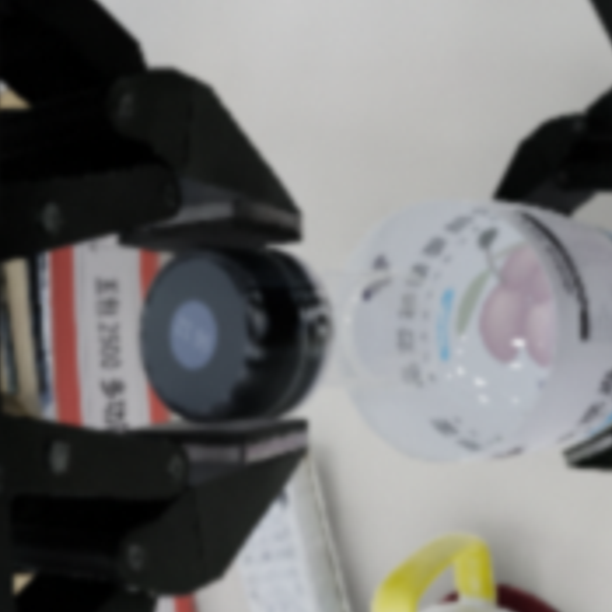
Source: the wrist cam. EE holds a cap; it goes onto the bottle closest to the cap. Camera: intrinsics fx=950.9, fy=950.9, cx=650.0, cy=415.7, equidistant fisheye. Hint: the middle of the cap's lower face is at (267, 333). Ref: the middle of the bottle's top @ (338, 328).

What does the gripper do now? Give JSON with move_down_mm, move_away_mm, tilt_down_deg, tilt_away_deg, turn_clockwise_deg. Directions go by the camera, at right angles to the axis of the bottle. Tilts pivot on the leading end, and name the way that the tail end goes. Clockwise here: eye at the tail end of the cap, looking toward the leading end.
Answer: {"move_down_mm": -0.8, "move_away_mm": 1.7, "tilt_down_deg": 0, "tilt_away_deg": 3, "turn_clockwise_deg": 0}
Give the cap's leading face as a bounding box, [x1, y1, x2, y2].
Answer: [207, 248, 335, 419]
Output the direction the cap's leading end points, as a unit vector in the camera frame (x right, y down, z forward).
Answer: [0.29, -0.08, 0.95]
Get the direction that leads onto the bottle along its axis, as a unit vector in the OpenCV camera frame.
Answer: [0.35, -0.08, 0.93]
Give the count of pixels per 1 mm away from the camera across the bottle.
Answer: 3.7
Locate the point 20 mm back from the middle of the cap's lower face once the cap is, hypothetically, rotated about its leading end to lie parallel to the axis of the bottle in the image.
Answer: (189, 334)
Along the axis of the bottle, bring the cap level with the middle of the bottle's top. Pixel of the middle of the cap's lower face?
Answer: (344, 332)
